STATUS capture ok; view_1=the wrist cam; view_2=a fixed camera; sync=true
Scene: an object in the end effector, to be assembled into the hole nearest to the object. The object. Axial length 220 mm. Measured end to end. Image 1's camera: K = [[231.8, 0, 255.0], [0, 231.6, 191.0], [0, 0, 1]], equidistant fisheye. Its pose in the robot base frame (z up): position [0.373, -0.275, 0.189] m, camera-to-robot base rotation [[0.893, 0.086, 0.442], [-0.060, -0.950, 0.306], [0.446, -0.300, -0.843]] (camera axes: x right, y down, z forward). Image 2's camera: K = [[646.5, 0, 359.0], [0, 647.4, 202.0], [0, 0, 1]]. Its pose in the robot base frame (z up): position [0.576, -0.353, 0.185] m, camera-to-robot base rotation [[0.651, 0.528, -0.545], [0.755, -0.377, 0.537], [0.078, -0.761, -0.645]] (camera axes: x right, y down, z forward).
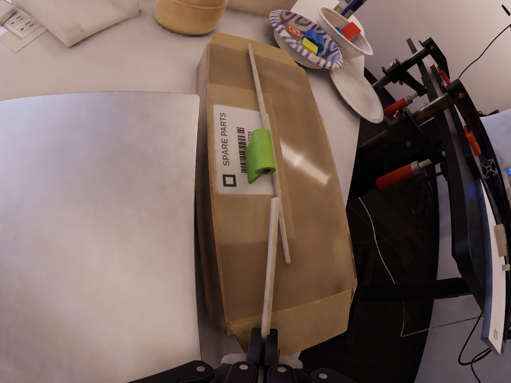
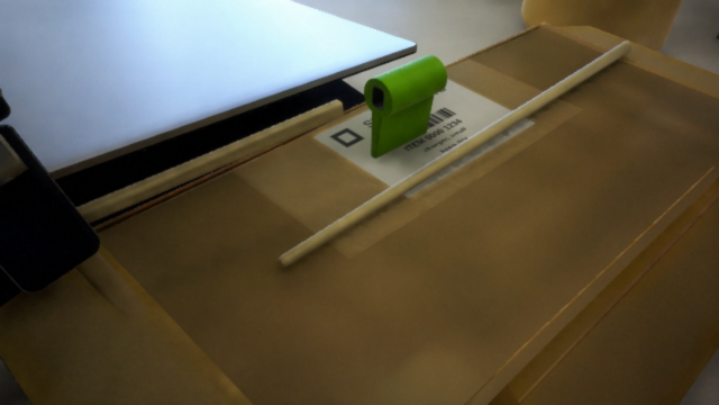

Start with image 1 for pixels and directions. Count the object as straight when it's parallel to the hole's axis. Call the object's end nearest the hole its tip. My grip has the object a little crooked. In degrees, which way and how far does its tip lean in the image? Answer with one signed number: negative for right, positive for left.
-10°

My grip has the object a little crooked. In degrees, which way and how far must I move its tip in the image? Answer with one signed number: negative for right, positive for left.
10°

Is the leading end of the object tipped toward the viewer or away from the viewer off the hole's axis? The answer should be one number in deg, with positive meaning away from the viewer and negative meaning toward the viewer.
-1

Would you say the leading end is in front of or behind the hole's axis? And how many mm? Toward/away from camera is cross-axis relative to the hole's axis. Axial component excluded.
2.7 mm in front

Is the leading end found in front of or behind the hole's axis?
In front
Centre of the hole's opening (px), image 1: [265, 171]
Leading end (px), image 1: [275, 198]
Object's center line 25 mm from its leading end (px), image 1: [272, 240]
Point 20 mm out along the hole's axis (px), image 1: [269, 201]
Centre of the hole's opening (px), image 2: [377, 98]
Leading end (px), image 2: [340, 107]
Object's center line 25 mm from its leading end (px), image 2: [270, 136]
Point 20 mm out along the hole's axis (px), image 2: [333, 117]
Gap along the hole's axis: 19.1 mm
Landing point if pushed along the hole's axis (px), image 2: [383, 89]
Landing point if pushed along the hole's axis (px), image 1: [271, 169]
